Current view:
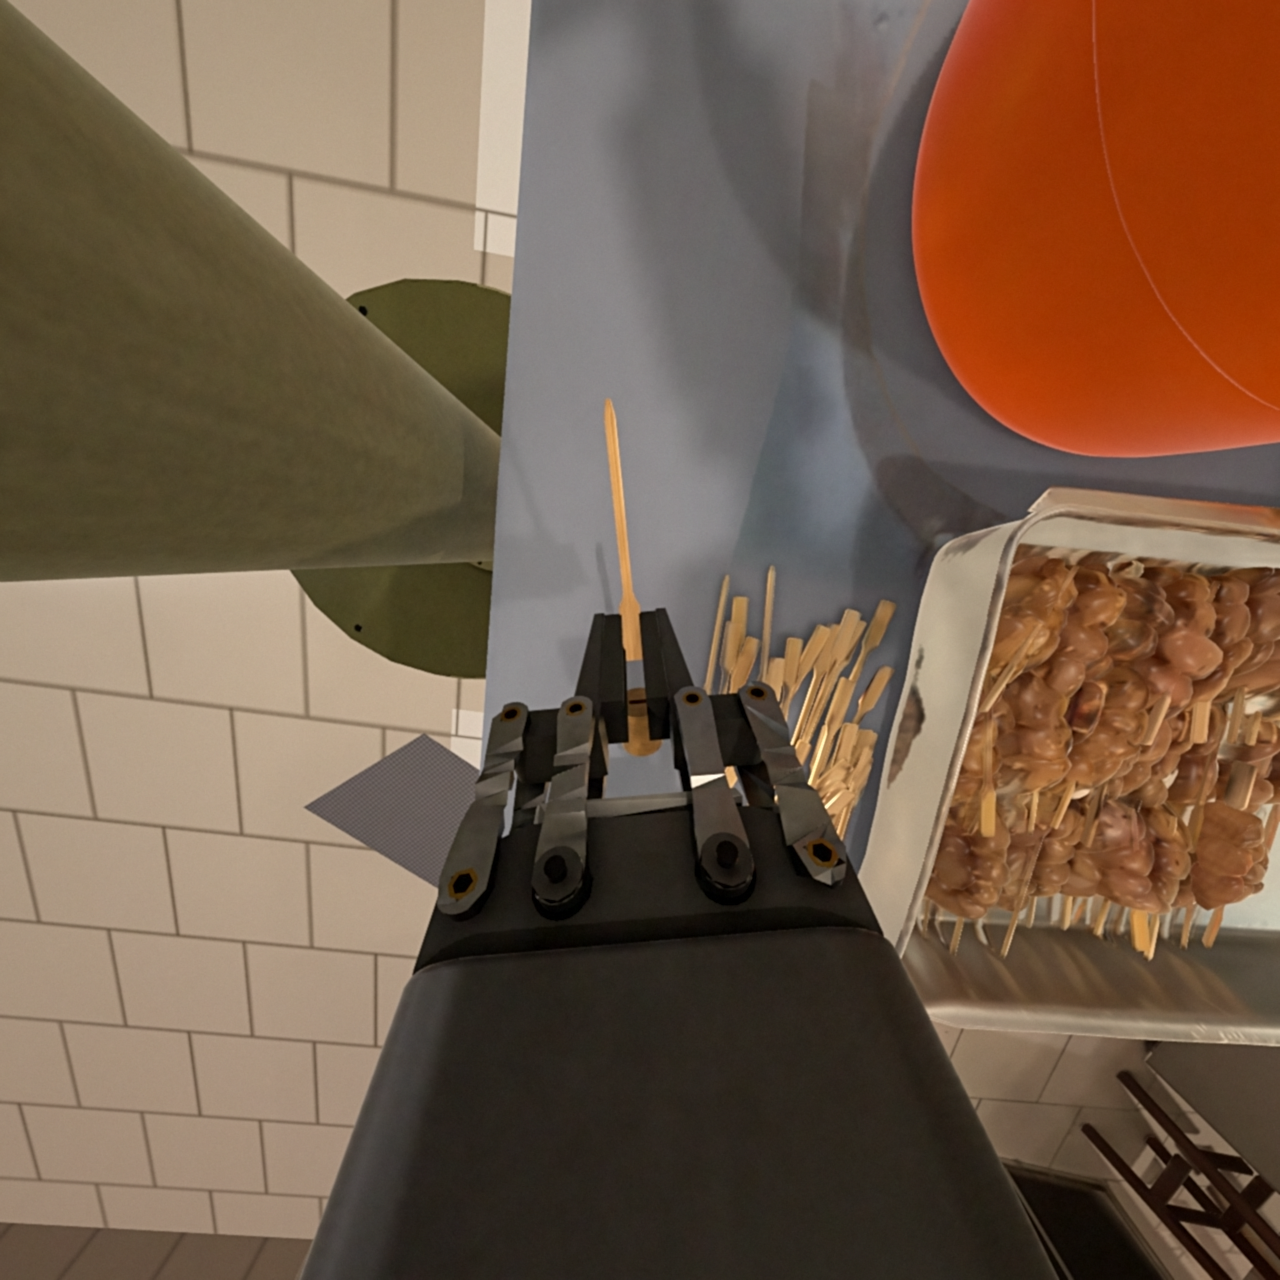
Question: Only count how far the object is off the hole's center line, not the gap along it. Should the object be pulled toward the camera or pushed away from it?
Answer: pulled
